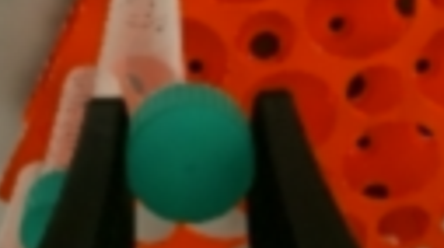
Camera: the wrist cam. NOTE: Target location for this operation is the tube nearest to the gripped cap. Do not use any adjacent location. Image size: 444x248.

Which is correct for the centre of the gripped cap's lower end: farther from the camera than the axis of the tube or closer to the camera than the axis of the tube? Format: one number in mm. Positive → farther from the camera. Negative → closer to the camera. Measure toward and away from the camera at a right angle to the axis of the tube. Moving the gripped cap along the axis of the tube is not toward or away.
2
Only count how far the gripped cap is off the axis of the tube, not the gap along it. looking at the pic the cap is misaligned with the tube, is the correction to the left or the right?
to the left
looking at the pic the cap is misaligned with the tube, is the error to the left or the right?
to the right
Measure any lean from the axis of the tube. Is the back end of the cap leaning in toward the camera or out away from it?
toward
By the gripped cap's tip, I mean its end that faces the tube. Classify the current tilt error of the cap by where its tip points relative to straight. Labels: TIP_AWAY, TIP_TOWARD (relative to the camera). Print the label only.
TIP_AWAY
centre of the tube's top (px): (139, 92)
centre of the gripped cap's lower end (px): (188, 142)
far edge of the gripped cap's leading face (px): (187, 199)
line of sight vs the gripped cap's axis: 22°
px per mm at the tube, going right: 5.4
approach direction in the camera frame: [0.02, -0.48, 0.87]
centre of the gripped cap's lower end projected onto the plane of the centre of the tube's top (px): (185, 101)
